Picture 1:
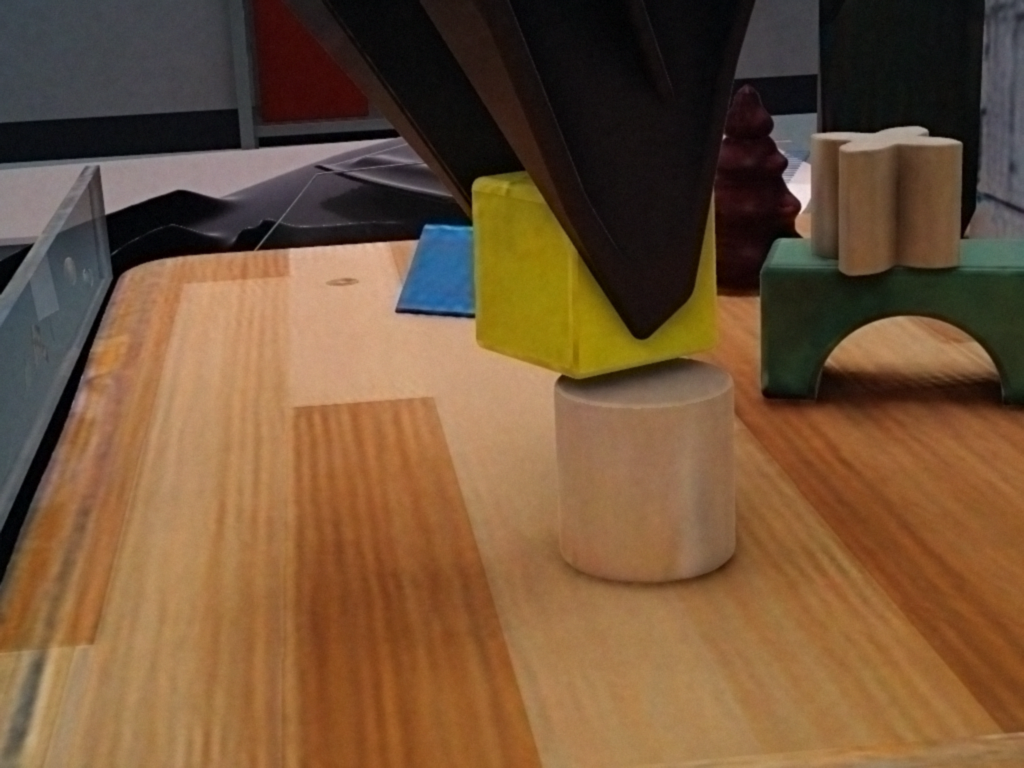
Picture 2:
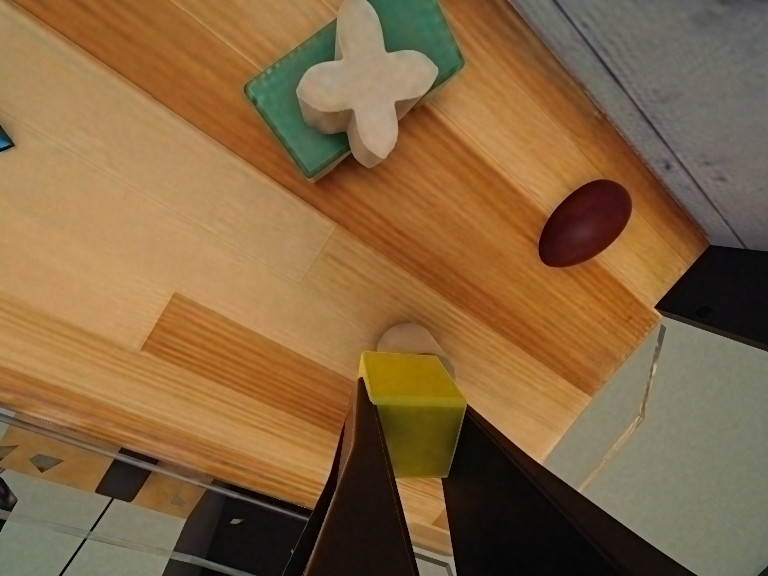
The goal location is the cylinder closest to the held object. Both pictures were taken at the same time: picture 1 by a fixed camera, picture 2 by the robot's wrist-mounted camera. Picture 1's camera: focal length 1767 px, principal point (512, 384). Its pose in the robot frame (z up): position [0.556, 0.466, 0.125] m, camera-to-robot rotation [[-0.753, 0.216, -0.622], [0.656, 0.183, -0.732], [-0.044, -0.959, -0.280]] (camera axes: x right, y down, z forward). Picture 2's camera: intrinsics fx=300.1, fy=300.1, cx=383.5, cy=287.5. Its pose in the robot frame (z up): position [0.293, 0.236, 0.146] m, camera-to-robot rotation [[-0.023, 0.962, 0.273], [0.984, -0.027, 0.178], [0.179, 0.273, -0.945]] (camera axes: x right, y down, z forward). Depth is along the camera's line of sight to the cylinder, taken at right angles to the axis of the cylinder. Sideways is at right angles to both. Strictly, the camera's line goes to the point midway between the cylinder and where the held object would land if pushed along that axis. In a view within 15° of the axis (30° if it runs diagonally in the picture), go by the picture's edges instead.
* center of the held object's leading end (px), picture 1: (595, 349)
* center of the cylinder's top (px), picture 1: (643, 378)
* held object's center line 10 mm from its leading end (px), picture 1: (593, 290)
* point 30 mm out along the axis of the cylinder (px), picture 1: (638, 193)
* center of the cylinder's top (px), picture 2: (423, 383)
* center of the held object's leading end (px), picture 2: (393, 386)
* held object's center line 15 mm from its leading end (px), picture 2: (402, 411)
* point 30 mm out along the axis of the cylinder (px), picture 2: (452, 440)
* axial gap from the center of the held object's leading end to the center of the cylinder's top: 2.2 mm
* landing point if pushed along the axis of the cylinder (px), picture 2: (392, 383)
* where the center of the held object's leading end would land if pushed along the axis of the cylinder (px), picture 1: (596, 362)

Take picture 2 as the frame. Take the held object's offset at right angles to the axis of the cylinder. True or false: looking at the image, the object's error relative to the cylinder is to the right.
False

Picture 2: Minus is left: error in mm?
-11.0 mm

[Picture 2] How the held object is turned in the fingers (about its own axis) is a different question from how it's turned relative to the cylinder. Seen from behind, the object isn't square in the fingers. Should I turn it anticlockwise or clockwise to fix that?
clockwise

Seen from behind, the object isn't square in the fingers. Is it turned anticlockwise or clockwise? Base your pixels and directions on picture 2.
anticlockwise

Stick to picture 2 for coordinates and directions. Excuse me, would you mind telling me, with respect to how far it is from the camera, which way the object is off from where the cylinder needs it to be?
Too near the camera

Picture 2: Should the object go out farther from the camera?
Yes
